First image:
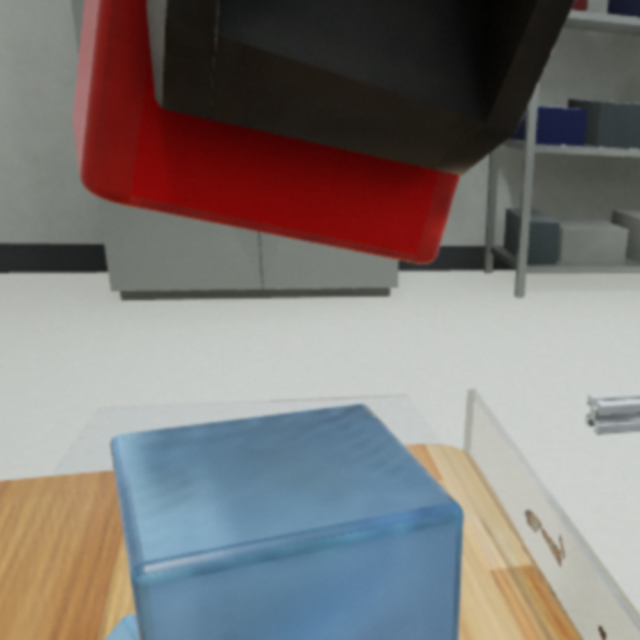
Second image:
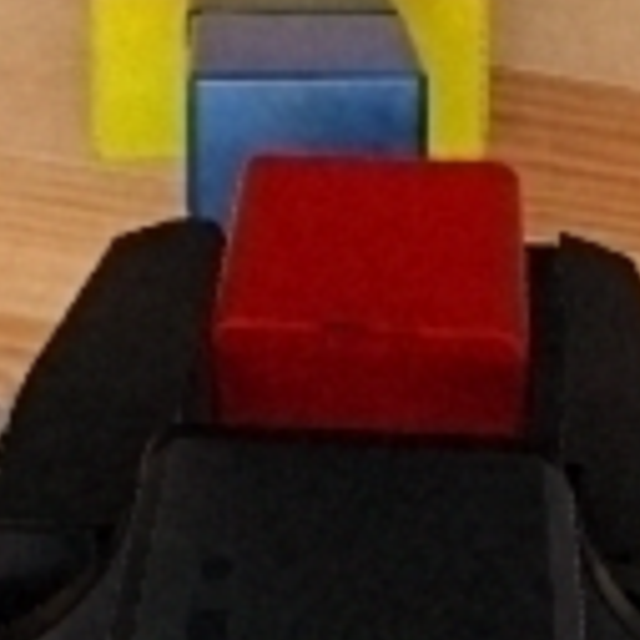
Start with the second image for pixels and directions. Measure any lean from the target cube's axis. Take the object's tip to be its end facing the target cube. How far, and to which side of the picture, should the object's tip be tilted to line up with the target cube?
8° to the left
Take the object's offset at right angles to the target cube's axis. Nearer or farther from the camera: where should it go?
nearer
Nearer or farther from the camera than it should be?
farther
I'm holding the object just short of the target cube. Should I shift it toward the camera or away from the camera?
I should shift it toward the camera.
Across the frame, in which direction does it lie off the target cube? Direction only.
right
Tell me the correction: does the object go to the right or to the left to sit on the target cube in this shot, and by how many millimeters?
To the left, 6.5 millimeters
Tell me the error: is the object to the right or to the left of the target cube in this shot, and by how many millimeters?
To the right, 6.5 millimeters
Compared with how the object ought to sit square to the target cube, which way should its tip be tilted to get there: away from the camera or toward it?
Away from the camera
